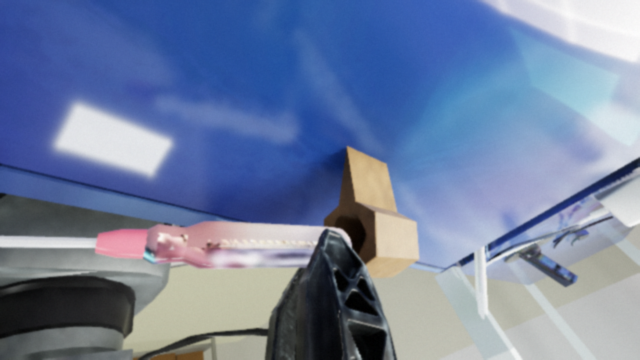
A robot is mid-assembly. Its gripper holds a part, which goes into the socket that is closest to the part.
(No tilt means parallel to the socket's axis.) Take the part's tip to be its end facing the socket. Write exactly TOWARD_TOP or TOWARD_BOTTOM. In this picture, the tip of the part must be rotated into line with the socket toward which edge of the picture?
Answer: TOWARD_BOTTOM

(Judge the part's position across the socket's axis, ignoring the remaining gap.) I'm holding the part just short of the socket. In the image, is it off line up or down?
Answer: down

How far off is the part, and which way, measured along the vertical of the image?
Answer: 5.3 mm toward the bottom

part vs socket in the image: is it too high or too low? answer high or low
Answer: low

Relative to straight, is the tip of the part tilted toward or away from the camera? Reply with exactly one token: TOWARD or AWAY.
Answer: TOWARD

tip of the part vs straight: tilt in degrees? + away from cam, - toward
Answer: -8°
